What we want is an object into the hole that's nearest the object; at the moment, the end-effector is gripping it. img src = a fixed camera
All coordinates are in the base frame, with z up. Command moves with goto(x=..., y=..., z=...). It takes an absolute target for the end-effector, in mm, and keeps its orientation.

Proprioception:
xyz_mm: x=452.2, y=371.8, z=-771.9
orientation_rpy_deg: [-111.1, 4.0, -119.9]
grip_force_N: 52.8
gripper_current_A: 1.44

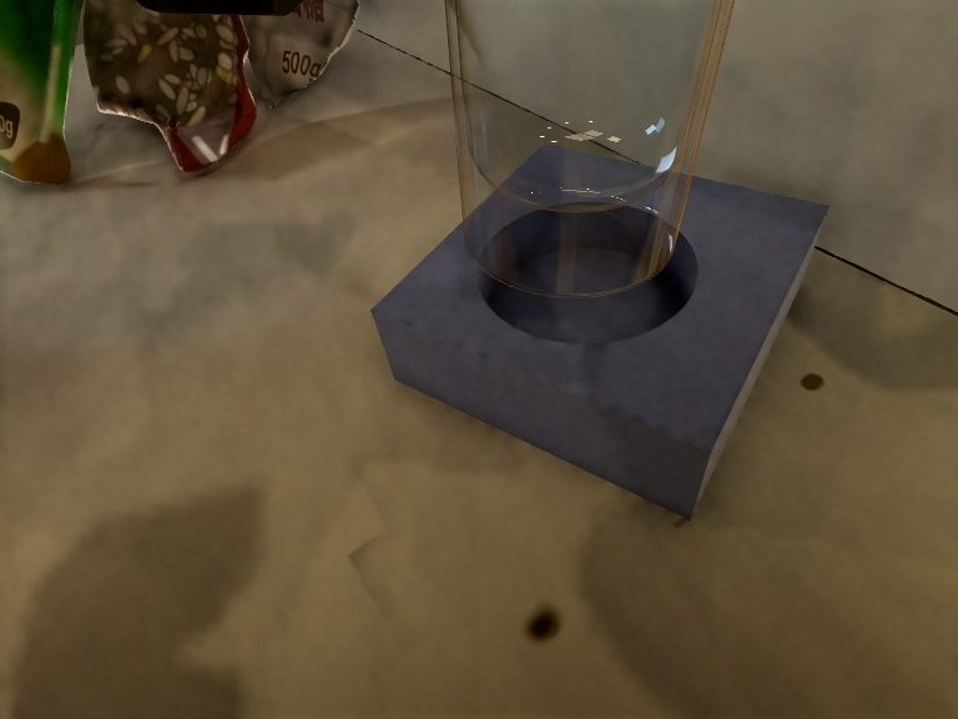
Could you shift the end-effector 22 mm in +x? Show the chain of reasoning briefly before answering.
Now at x=452.2, y=371.8, z=-771.9
Move by x=22.0, y=0.0, z=0.0
x: 452.2 + 22.0 = 474.2
y: 371.8 + 0.0 = 371.8
z: -771.9 + 0.0 = -771.9
Answer: goto(x=474.2, y=371.8, z=-771.9)
